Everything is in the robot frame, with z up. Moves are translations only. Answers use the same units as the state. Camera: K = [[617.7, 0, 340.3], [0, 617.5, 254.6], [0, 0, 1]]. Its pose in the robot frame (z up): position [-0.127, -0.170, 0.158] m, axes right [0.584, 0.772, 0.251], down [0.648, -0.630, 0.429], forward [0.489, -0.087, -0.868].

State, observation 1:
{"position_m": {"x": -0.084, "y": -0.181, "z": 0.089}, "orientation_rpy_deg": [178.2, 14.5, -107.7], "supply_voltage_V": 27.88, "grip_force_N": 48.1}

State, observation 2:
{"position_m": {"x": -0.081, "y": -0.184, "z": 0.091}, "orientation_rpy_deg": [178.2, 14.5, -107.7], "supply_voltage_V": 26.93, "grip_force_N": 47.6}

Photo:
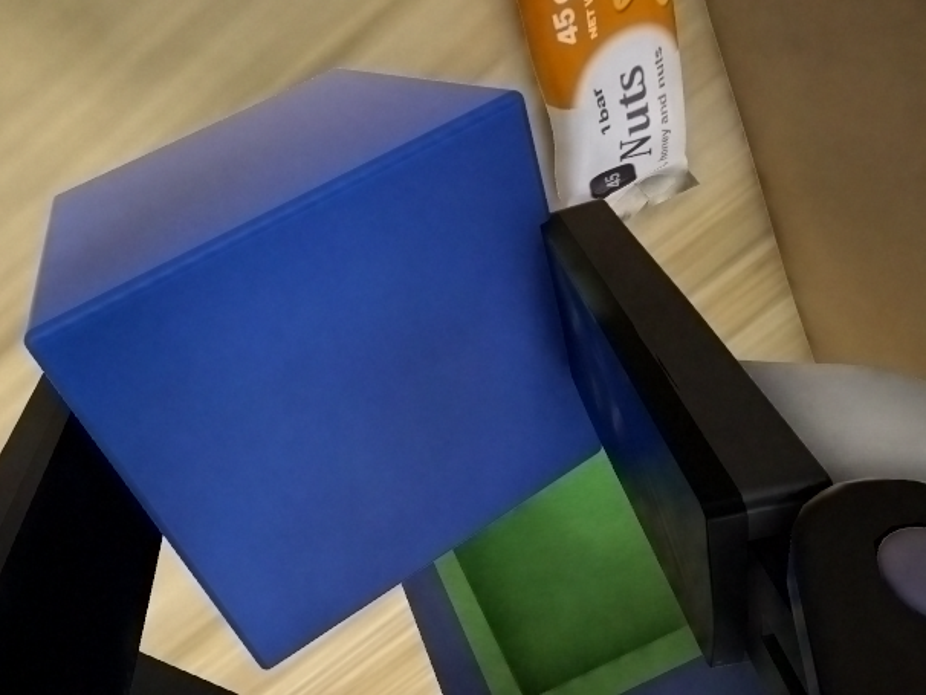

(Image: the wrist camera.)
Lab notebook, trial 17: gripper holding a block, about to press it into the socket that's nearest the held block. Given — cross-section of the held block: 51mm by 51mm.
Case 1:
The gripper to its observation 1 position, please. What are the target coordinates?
{"x": -0.084, "y": -0.181, "z": 0.089}
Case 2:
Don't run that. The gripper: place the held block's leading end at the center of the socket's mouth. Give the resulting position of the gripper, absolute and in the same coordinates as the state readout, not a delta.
{"x": -0.036, "y": -0.162, "z": 0.091}
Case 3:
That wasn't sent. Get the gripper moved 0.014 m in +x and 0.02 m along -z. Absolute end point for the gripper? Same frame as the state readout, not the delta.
{"x": -0.067, "y": -0.184, "z": 0.071}
